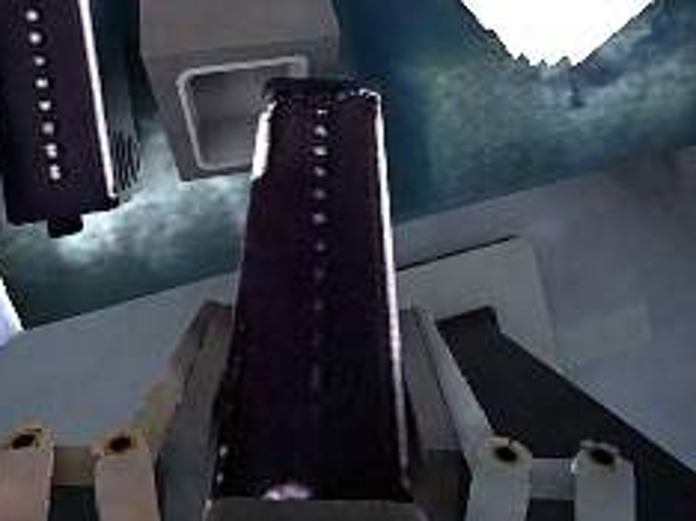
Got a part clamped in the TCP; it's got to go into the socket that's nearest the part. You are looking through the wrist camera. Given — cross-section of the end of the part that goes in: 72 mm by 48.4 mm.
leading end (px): (318,134)
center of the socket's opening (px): (247,119)
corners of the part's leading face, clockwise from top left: (264,74), (377,78), (363,184), (270,181)
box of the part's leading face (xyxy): [264, 74, 377, 184]
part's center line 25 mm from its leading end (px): (317,177)
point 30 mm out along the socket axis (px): (256,175)
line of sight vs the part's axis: 46.7°
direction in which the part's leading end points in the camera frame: [0.02, -0.71, 0.71]
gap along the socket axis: 12.9 mm
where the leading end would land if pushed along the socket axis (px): (313,112)
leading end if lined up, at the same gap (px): (251,142)
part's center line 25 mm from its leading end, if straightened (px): (330,182)
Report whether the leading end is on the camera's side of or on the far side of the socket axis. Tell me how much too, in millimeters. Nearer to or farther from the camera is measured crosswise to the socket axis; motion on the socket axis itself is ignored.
Hard to tell from this view: probably between 2.0 mm to the camera's side and 8.0 mm to the far side. A closer look or another angle would help.
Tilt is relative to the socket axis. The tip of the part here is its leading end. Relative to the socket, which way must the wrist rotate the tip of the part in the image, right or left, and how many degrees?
Left, 11.8 degrees
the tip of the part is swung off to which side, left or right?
right
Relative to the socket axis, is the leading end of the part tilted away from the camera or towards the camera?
away
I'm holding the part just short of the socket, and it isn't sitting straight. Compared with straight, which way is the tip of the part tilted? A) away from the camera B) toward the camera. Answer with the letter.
A
